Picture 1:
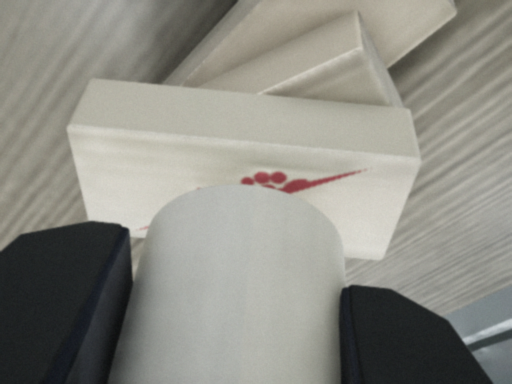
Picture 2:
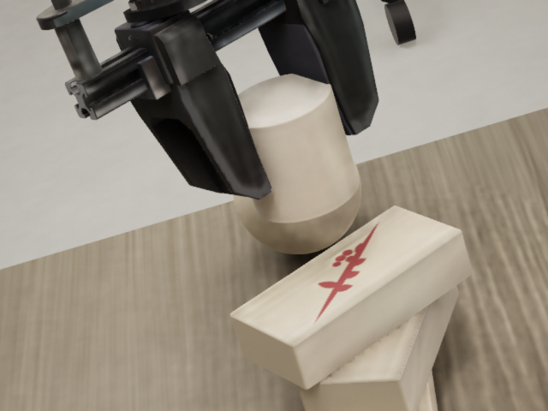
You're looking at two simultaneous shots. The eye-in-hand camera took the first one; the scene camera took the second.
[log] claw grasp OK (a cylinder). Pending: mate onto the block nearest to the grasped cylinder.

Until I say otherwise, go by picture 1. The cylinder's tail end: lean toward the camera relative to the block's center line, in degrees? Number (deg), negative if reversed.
0

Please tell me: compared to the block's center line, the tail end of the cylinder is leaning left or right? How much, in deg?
0°

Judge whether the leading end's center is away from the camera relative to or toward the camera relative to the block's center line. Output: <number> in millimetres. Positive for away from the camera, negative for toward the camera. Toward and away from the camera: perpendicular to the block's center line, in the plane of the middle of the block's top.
-11.0

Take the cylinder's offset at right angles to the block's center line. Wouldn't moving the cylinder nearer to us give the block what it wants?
No

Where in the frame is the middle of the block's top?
x=240, y=201

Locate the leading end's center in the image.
x=244, y=252

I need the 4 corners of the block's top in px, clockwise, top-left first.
x=63, y=125, x=424, y=160, x=383, y=262, x=90, y=234

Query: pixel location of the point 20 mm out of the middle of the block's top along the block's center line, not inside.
x=229, y=290

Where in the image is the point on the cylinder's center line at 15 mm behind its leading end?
x=235, y=345

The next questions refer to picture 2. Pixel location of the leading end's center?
x=307, y=194

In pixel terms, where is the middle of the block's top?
x=345, y=271

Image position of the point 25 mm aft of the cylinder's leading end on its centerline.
x=282, y=114

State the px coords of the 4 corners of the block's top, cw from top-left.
x=227, y=313, x=394, y=203, x=463, y=229, x=292, y=345

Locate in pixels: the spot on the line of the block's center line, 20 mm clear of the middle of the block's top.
x=327, y=209

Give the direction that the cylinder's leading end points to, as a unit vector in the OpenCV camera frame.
[0.27, 0.85, 0.46]

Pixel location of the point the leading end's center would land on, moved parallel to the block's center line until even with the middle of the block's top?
x=326, y=257

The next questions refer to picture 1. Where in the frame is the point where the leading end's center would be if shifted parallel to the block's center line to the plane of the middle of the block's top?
x=253, y=159
